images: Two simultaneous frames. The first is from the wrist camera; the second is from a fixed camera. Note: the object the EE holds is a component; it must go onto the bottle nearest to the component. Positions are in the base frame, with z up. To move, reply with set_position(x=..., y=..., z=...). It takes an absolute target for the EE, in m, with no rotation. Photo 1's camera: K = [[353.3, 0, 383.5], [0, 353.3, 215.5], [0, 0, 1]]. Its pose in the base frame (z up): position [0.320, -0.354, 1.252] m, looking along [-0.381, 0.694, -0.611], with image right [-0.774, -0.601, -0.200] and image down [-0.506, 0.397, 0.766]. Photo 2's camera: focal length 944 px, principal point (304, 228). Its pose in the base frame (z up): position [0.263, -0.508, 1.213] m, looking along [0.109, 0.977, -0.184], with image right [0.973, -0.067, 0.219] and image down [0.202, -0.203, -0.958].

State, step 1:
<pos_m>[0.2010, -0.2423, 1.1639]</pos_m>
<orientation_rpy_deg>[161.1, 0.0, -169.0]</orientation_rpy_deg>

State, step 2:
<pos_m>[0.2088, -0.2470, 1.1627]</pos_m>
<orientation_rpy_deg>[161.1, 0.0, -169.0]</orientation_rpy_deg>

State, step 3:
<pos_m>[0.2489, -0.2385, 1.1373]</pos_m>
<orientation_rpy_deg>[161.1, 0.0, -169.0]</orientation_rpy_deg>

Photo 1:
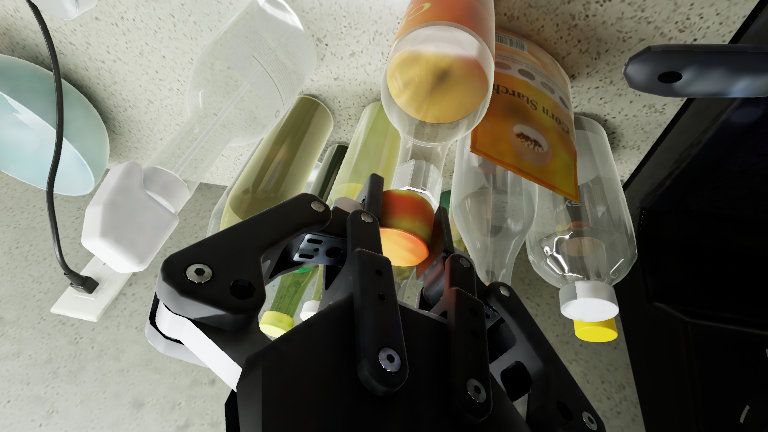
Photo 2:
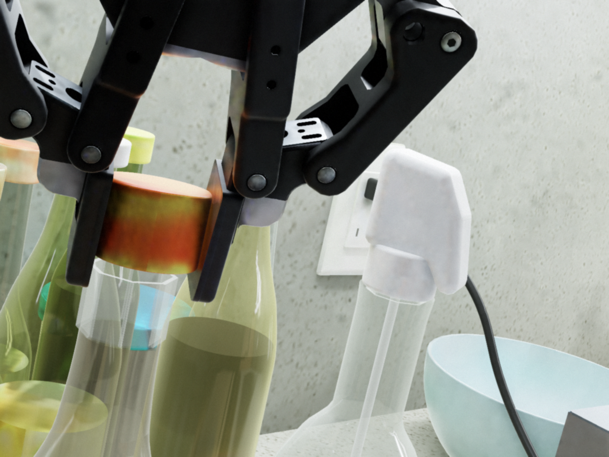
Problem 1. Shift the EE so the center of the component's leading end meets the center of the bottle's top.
set_position(x=0.2466, y=-0.2419, z=1.1347)
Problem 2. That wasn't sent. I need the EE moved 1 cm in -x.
set_position(x=0.2389, y=-0.2385, z=1.1373)
